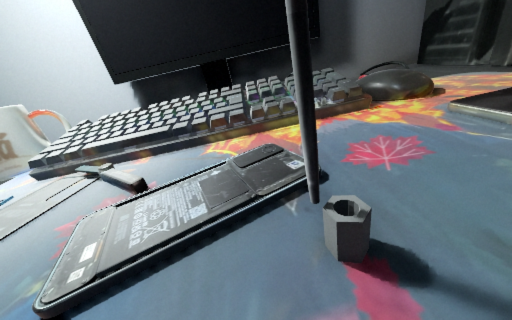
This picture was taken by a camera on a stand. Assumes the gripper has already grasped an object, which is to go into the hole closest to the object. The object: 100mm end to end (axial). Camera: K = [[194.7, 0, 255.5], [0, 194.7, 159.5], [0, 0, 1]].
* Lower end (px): (315, 201)
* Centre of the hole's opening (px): (346, 207)
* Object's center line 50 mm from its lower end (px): (302, 69)
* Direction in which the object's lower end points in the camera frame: [0.21, 0.87, 0.44]
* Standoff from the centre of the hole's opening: 0.5 mm
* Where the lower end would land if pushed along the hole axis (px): (315, 202)
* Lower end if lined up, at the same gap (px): (346, 206)
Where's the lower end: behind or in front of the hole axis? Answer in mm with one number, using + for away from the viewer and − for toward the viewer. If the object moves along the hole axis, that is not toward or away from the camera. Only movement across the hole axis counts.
+2.7
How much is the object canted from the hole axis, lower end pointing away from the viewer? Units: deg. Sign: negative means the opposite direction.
0
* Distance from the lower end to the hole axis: 11.6 mm
